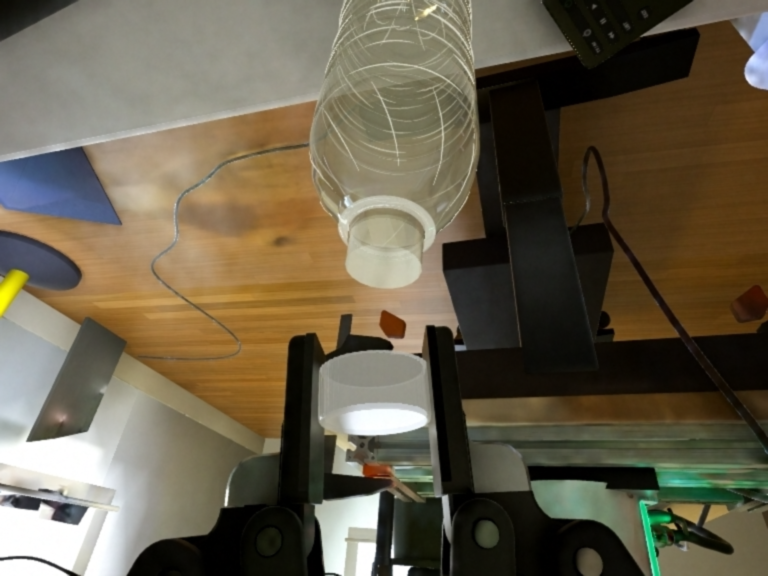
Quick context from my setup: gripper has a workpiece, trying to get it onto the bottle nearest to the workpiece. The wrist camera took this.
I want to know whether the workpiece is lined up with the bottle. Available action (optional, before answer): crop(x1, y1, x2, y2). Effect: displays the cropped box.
crop(190, 170, 490, 470)
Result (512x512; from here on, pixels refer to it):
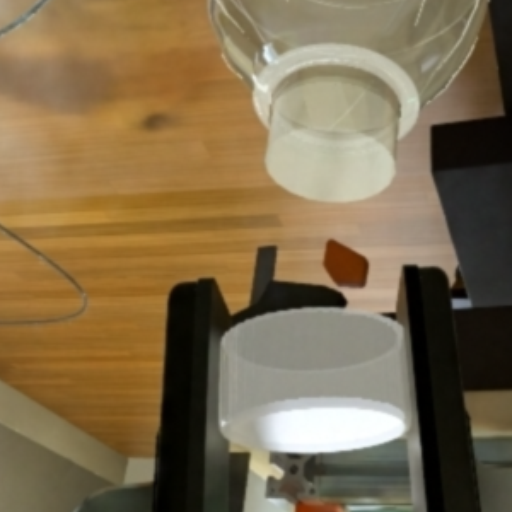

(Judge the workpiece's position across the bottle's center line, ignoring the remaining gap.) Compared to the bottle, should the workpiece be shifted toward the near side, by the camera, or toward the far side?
Toward the far side, 2 mm.

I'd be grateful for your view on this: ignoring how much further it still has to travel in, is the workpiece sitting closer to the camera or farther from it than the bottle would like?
closer

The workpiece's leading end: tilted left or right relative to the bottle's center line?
left

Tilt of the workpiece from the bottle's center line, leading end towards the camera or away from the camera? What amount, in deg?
towards, 1 deg
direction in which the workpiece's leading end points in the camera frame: [-0.05, -0.86, 0.52]
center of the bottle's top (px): (330, 167)
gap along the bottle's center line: 35 mm
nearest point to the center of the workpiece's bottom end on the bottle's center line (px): (313, 347)
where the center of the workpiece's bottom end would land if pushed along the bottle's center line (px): (331, 161)
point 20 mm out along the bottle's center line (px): (321, 264)
